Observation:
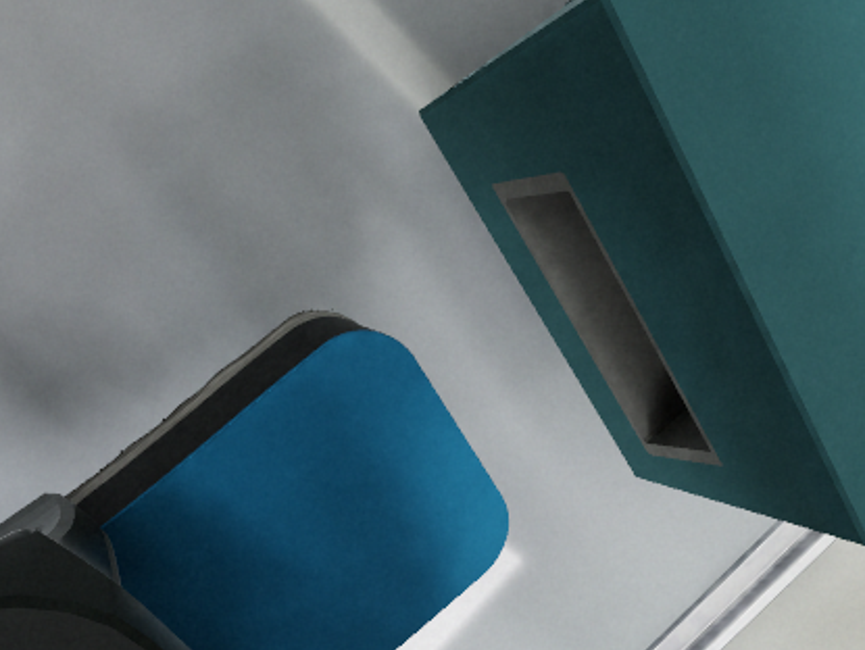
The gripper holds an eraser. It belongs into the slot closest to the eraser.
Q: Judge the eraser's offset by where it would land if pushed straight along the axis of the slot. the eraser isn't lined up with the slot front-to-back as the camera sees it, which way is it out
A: forward, toward the camera
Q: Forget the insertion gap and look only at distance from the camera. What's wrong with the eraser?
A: Too close to the camera.
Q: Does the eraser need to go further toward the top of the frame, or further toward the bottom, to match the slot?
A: Further toward the bottom
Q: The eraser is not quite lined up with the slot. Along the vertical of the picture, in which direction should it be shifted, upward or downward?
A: Downward
